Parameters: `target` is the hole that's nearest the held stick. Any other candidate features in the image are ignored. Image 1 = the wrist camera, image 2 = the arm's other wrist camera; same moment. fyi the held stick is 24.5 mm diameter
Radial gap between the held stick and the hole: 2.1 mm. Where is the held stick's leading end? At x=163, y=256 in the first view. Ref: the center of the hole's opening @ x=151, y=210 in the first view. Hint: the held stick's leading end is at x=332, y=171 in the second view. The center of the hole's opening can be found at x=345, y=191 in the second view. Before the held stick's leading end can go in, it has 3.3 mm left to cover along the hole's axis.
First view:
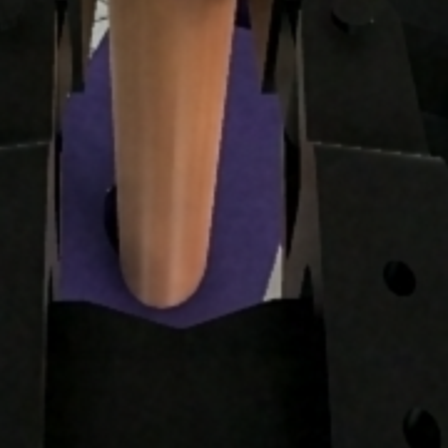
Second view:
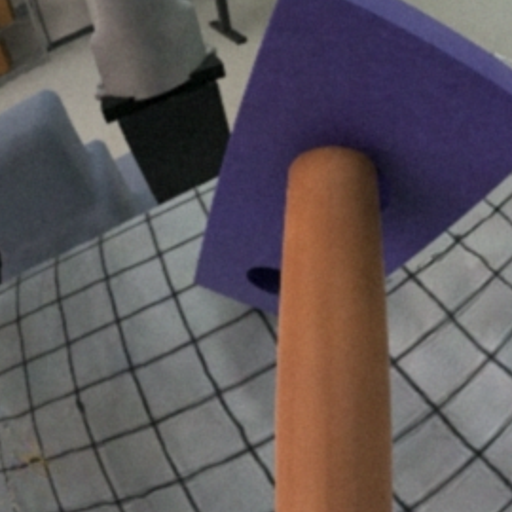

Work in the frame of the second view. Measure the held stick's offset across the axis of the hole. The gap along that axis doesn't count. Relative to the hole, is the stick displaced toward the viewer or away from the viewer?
Toward the viewer
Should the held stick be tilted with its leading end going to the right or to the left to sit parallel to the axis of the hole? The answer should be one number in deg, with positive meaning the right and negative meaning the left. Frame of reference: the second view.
10
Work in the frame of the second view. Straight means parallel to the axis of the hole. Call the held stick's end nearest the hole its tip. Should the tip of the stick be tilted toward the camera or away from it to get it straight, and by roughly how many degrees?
Away from the camera, 11°
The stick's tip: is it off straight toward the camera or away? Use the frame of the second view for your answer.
Toward, by 11°.
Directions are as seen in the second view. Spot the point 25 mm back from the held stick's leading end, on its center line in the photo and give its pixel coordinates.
x=332, y=256
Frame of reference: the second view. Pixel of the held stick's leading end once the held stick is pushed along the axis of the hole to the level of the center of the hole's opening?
x=334, y=163
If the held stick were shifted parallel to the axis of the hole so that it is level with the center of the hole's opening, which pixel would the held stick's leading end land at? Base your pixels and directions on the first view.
x=161, y=258
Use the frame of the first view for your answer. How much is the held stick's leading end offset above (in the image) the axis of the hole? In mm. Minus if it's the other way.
-11.3
